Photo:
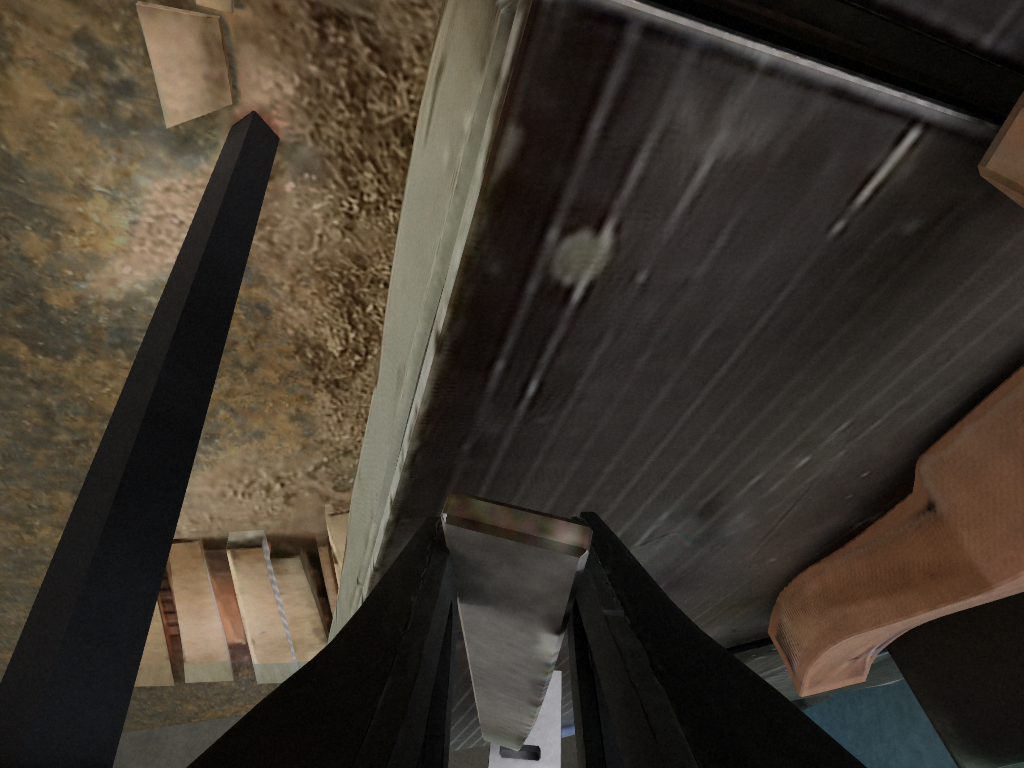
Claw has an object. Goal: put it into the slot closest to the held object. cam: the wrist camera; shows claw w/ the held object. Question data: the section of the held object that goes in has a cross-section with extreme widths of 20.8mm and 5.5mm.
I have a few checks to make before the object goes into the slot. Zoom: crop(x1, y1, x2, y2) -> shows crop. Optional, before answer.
crop(440, 628, 580, 768)
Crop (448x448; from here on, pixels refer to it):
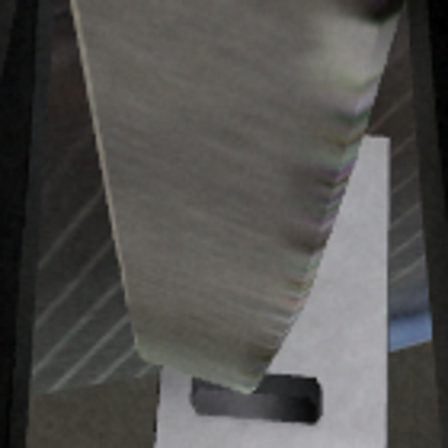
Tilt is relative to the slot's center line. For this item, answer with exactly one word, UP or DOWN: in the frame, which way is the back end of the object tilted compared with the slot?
DOWN
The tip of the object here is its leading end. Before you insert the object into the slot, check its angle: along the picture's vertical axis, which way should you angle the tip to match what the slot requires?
Down
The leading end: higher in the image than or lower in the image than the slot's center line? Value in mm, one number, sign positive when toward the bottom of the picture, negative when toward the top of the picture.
-5
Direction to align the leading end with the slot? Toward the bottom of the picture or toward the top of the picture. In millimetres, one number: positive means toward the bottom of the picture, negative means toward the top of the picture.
5
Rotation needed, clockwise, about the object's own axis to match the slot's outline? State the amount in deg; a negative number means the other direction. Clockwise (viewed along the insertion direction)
-11
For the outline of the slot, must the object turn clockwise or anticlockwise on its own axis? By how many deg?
Anticlockwise, 11°
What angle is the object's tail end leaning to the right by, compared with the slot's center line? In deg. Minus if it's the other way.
1
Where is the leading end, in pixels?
[197, 360]
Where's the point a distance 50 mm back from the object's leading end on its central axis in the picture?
[198, 323]
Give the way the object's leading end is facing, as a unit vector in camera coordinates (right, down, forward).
[-0.02, 0.62, 0.78]
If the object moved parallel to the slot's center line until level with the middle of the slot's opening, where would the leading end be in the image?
[197, 362]
